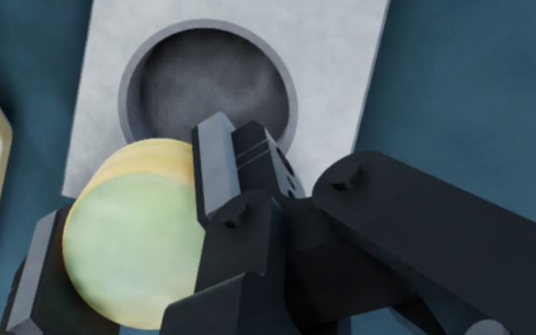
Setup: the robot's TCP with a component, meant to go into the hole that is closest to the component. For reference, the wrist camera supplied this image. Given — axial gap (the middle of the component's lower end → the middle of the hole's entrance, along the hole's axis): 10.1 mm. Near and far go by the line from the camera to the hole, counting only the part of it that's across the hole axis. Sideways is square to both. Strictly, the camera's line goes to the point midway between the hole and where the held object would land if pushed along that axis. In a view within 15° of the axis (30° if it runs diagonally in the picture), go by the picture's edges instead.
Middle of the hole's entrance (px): (206, 109)
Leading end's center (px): (163, 212)
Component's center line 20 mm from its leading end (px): (146, 251)
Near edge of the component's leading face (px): (200, 148)
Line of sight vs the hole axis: 17 deg
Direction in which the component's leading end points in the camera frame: [0.10, -0.18, 0.98]
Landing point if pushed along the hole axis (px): (172, 195)
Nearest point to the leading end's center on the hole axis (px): (198, 121)
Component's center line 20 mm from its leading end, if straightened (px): (140, 252)

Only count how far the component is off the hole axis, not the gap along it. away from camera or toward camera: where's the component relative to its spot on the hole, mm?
away from camera, 21 mm

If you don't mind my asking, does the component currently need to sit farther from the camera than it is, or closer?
closer

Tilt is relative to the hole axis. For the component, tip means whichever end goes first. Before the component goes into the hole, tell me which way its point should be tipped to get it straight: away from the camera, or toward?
Toward

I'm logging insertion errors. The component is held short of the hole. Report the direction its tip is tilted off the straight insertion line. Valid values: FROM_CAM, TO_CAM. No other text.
FROM_CAM
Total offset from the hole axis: 21 mm
